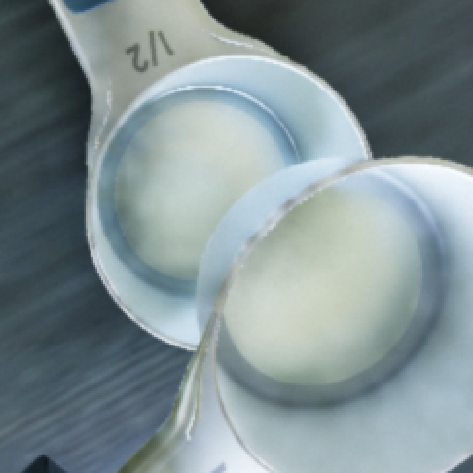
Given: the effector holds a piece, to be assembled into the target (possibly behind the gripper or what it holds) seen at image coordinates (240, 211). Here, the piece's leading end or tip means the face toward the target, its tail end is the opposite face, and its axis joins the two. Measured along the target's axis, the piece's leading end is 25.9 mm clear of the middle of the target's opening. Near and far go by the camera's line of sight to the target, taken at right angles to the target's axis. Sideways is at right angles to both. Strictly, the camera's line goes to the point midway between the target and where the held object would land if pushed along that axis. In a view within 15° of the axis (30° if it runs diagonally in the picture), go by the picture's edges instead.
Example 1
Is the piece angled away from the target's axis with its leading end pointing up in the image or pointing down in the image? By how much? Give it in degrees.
Up, 4°
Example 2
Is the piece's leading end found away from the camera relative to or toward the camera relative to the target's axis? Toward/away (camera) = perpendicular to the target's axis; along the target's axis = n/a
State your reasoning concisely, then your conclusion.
Leading end at [323, 289], target at [240, 211]
Gap along the axis ≈ 25.9 mm
Pushed straight in, it lands at [275, 259]
Its miss has a component of 54.0 px away from the camera
Scale that way ≈ 3.79 px/mm
Offset = 54.0 / 3.79 = 14.2 mm
=> Away
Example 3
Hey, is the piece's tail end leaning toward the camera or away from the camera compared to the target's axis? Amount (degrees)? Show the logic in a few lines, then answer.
Leading end at [323, 289]
20 mm back along its center line: [370, 328]
If it were straight, that would be at [378, 323]
The difference has a component of 3.7 px toward the camera
At about 4.97 px/mm, that's 3.7 / 4.97 = 0.7 mm
Its tail end leans asin(0.7 / 20) = 2° that way, so its leading end points away from the camera
=> Toward, 2°
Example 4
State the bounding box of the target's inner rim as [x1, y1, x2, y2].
[93, 58, 370, 347]
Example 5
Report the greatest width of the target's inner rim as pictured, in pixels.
294 px
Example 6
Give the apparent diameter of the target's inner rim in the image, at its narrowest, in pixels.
272 px
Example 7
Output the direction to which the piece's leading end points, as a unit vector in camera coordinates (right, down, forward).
[-0.17, -0.27, 0.95]
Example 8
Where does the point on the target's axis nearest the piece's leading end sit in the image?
[282, 232]
